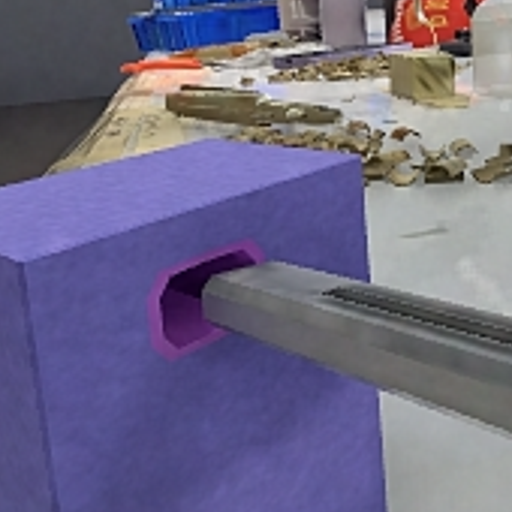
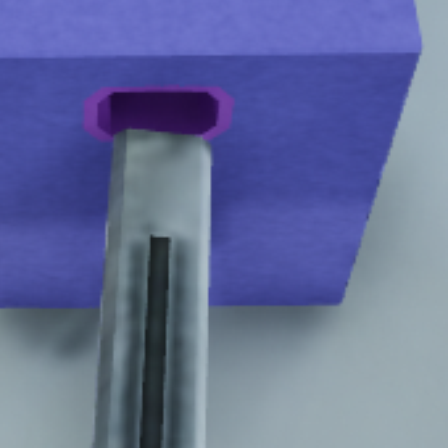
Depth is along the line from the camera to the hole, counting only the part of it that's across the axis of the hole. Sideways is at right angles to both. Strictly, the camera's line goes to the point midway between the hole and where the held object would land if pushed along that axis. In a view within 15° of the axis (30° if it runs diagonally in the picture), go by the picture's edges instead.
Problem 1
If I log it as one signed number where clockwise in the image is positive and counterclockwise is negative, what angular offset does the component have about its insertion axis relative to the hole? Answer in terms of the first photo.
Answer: 5°

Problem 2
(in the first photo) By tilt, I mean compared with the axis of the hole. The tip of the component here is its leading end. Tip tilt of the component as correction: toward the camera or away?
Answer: As correction, the tip should be tilted 6° toward the camera.

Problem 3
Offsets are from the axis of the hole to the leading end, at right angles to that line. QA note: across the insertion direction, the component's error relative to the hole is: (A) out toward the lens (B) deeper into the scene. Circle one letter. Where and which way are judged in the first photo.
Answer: A

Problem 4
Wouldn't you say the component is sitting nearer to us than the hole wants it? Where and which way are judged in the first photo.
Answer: Yes

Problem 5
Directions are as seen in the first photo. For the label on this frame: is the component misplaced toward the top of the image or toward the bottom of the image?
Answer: Top
